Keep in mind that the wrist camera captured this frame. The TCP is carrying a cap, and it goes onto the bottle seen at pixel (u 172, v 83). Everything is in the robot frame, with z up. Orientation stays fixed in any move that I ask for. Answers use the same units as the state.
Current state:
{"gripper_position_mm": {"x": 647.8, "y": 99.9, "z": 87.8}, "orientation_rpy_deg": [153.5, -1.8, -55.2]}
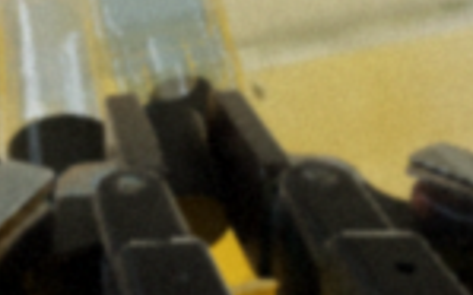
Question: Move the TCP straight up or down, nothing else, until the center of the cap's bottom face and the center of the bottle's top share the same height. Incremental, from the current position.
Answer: {"x": 0.0, "y": 0.0, "z": -18.0}
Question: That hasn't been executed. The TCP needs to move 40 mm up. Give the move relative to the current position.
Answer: {"x": 0.0, "y": 0.0, "z": 40.0}
